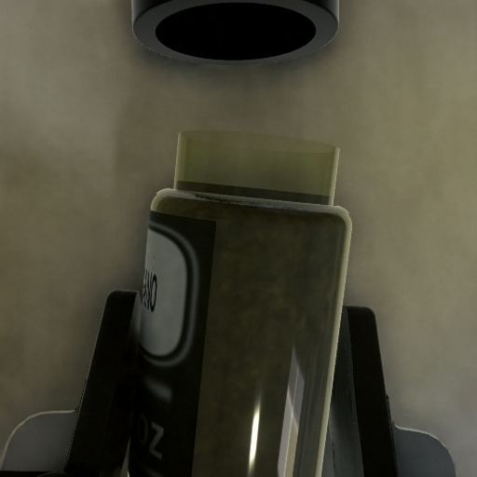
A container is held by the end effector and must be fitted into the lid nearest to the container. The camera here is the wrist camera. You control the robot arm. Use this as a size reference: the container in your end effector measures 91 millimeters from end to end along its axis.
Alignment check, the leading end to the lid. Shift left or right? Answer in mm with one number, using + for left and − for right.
5
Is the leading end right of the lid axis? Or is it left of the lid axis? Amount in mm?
Right, 5 mm
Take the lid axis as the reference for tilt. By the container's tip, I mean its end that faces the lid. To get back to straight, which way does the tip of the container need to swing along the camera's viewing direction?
Away from the camera
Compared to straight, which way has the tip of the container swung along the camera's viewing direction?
Toward the camera
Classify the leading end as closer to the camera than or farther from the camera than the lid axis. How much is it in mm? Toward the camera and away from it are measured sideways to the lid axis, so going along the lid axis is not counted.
Closer, 3 mm
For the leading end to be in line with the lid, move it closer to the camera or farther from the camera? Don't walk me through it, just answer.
Farther
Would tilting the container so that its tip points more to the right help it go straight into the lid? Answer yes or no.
no
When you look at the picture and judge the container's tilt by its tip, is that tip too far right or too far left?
The tip is too far right.
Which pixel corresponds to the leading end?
(258, 142)
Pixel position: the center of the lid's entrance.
(235, 35)
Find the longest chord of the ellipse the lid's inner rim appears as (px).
160 px
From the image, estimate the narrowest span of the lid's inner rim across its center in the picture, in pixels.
58 px
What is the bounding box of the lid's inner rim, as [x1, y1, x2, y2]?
[156, 2, 316, 60]
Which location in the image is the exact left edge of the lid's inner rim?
(155, 37)
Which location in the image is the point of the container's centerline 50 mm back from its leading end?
(235, 365)
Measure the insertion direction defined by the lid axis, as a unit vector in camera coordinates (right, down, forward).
[-0.01, -1.00, -0.05]
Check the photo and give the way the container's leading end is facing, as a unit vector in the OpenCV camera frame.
[0.10, -0.99, -0.10]
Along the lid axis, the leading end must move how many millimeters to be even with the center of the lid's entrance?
24 mm
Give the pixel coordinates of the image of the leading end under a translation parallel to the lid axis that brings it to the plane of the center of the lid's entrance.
(257, 30)
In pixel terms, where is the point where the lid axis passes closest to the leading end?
(237, 144)
